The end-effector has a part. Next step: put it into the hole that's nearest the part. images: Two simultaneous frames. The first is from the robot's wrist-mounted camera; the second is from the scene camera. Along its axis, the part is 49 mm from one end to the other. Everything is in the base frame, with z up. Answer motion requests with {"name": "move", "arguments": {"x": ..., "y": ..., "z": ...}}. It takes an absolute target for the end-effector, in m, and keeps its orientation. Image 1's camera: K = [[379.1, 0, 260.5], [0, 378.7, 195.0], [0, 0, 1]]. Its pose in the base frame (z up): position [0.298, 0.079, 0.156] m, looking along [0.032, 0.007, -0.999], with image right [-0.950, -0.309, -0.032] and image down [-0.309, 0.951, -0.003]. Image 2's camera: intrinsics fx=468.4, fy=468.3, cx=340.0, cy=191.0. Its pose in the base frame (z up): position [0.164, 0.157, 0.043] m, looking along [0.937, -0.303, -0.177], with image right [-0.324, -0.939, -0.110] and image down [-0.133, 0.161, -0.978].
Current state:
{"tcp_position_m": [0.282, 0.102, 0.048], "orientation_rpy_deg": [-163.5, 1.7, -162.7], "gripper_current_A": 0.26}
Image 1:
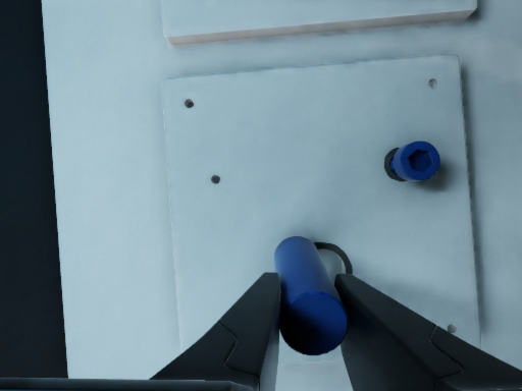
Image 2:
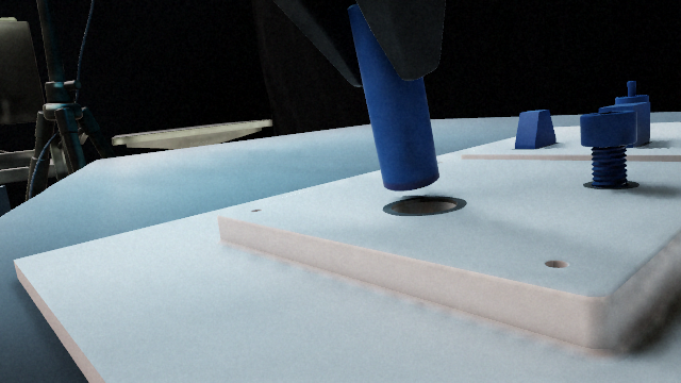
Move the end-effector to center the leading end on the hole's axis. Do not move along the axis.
{"name": "move", "arguments": {"x": 0.271, "y": 0.105, "z": 0.048}}
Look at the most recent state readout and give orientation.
[-163.5, 1.7, -162.7]
